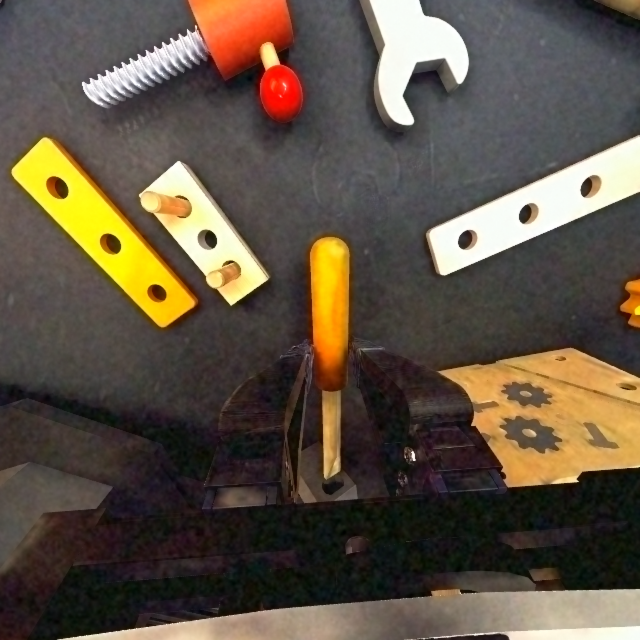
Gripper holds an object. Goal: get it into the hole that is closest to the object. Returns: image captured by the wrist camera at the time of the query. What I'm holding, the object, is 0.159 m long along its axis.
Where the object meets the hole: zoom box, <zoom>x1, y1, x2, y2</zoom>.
<zoom>270, 400, 370, 500</zoom>
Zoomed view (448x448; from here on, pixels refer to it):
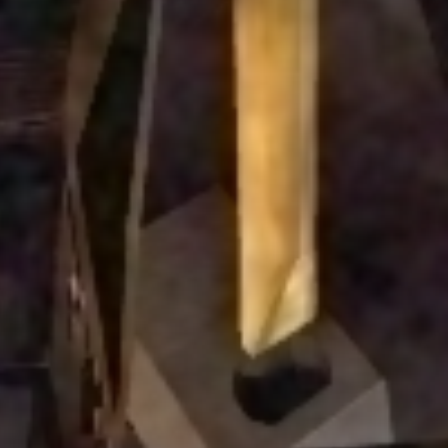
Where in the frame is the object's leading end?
(278, 331)
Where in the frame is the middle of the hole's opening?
(281, 376)
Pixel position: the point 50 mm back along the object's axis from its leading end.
(276, 76)
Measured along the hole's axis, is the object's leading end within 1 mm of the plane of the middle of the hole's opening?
Yes
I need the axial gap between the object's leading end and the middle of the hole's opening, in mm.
0.8 mm
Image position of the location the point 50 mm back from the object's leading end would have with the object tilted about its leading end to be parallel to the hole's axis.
(239, 75)
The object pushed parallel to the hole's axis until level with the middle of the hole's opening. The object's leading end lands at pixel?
(279, 335)
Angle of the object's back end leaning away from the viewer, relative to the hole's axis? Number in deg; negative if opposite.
-1
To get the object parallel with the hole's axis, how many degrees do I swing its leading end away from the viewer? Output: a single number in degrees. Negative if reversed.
-1
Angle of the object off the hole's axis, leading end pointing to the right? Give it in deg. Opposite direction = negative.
-6
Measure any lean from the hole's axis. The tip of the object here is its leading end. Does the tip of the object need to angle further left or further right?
Further right
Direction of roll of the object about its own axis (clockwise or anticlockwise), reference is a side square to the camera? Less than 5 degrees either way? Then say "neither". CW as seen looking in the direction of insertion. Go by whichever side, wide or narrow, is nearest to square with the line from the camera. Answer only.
Anticlockwise
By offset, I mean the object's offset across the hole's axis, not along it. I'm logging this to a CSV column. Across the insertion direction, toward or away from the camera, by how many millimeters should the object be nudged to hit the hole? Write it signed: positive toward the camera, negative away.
6.7
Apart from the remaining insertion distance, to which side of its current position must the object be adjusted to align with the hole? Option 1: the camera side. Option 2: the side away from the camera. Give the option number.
1
